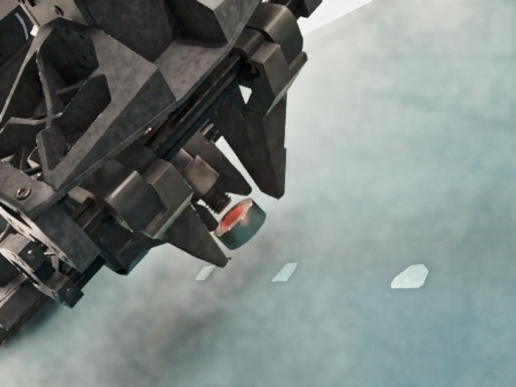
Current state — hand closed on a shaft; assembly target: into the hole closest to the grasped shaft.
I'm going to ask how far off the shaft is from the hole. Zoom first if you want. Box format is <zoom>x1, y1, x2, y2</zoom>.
<zoom>160, 130, 270, 240</zoom>
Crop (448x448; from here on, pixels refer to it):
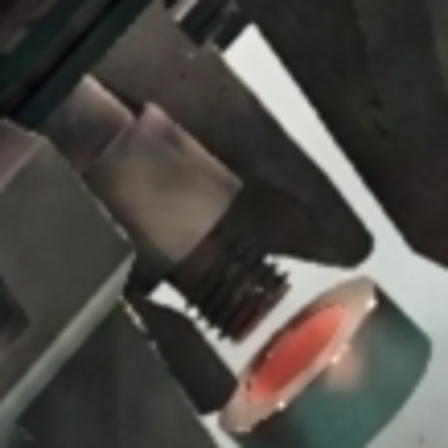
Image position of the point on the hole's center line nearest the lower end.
(270, 327)
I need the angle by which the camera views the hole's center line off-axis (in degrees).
73°
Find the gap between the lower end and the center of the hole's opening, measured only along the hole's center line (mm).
4.3 mm
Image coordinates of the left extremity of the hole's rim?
(248, 399)
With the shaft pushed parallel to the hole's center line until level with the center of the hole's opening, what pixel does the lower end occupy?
(292, 340)
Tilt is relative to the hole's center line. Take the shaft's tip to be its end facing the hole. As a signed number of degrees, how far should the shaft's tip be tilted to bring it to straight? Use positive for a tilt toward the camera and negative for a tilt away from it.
-13°
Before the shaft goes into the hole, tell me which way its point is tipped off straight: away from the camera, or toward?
Toward
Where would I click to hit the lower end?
(267, 314)
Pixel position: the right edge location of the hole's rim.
(342, 306)
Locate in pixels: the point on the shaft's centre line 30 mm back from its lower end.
(74, 145)
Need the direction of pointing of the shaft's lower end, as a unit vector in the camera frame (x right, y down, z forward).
[0.75, 0.66, 0.07]
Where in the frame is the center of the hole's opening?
(295, 352)
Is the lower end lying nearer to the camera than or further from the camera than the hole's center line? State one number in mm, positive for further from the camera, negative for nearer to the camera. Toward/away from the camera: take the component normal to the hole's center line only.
4.7
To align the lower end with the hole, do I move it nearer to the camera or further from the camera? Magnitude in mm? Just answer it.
nearer, 4.7 mm
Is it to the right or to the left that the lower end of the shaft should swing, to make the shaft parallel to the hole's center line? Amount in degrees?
left, 4°
